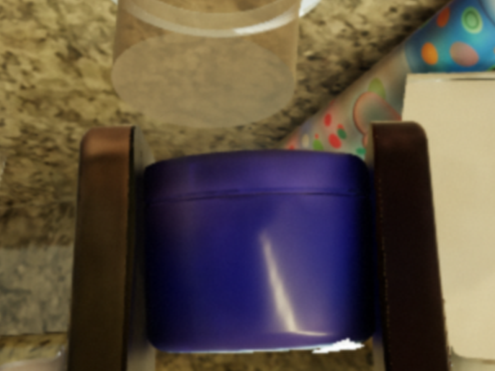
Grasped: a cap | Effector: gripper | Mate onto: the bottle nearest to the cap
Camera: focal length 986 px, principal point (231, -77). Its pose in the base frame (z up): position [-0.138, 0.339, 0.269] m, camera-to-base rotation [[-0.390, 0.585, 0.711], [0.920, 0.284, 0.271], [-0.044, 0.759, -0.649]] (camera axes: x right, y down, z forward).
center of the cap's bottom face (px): (253, 165)
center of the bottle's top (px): (202, 84)
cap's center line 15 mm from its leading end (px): (259, 288)
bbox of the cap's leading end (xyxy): [140, 148, 366, 180]
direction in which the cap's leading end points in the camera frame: [-0.04, -0.93, 0.36]
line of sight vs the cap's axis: 82°
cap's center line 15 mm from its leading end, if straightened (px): (249, 280)
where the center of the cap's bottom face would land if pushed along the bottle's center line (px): (254, 130)
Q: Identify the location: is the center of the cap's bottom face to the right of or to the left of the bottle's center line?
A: right
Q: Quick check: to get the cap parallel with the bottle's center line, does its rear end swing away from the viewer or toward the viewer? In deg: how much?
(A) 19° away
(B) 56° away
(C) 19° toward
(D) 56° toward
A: C
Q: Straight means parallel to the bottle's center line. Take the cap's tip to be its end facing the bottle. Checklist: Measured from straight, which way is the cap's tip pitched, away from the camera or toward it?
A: The tip is pitched 19° toward the camera.
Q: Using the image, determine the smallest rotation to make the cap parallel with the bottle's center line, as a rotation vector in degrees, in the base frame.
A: [12, -16, 0]
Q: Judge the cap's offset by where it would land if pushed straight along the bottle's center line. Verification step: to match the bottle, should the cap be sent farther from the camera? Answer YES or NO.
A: NO
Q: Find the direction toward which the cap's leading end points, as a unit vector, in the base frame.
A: [-0.27, -0.20, -0.94]
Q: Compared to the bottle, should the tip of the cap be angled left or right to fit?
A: Right.
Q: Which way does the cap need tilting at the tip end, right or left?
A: Right
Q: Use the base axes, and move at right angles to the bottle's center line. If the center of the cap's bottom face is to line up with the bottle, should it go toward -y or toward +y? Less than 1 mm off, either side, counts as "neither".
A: -y
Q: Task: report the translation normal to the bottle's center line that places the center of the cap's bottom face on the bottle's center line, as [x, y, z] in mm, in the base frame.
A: [-7.9, -10.7, 0.0]
